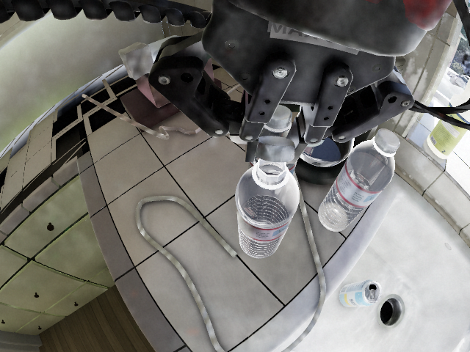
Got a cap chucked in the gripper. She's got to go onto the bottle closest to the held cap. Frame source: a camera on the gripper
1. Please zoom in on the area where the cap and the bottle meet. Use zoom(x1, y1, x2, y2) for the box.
zoom(230, 110, 330, 210)
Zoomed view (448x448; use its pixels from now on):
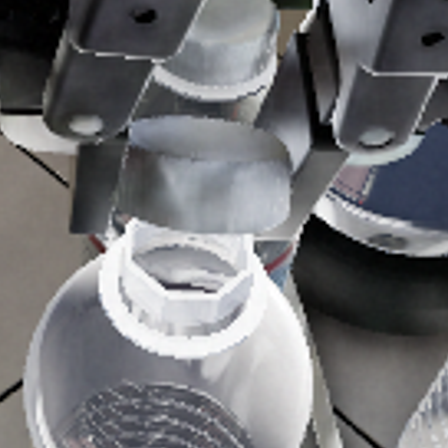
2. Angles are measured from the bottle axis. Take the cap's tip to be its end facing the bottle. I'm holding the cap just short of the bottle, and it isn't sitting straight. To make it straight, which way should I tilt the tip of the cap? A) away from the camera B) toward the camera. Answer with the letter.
A
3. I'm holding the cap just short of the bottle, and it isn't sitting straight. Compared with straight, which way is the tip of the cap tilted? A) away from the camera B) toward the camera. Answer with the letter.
B
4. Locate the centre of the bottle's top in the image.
(189, 246)
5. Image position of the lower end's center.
(198, 203)
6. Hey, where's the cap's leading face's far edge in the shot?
(204, 176)
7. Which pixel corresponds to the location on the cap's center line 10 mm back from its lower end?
(204, 145)
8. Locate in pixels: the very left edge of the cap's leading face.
(109, 193)
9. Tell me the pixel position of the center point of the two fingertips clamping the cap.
(179, 188)
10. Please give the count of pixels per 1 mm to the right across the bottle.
5.6
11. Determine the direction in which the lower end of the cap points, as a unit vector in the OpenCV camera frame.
[-0.02, 0.90, 0.43]
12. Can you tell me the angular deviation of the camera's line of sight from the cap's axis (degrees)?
71
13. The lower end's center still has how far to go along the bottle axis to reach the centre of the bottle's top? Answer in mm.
12.1 mm
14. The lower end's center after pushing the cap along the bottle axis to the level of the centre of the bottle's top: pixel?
(191, 248)
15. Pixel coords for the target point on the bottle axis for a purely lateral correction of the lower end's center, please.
(196, 200)
